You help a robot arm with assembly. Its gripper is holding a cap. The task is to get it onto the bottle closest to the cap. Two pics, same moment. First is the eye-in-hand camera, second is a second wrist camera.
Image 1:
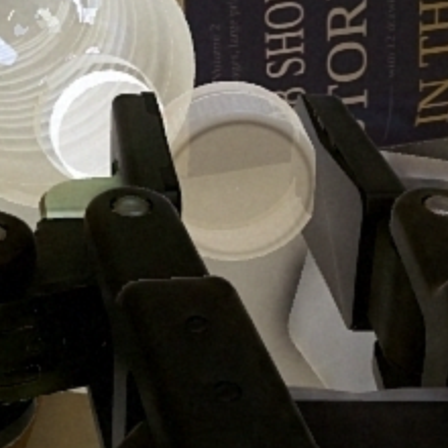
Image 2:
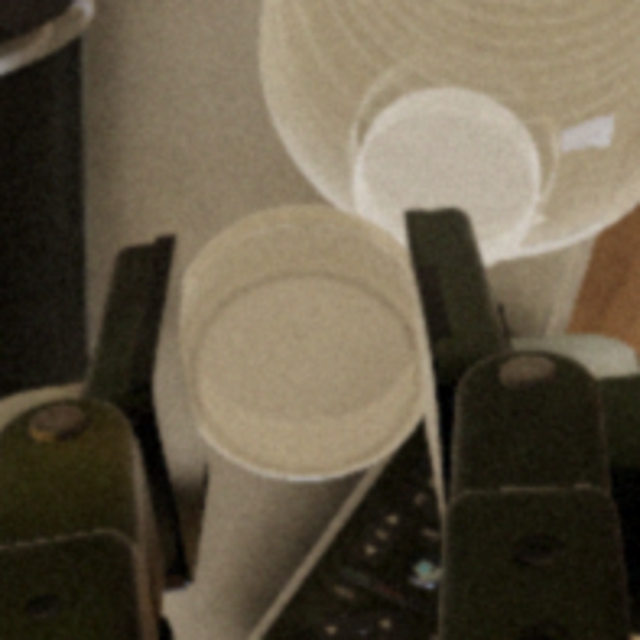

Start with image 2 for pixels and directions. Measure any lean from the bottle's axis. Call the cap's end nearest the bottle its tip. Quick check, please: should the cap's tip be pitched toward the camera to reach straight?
Yes

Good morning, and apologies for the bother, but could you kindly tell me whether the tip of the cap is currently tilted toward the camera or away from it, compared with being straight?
Away

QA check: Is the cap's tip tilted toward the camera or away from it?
The tip is tilted 9° away from the camera.

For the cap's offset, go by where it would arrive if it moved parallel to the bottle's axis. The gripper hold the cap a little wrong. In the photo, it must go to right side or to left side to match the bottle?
Right side

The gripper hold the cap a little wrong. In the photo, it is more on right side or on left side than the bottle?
Left side

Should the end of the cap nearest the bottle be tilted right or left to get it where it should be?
right

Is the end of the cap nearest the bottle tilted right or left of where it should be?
left

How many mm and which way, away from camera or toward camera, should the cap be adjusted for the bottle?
7.1 mm toward the camera.

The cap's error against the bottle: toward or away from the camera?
Away
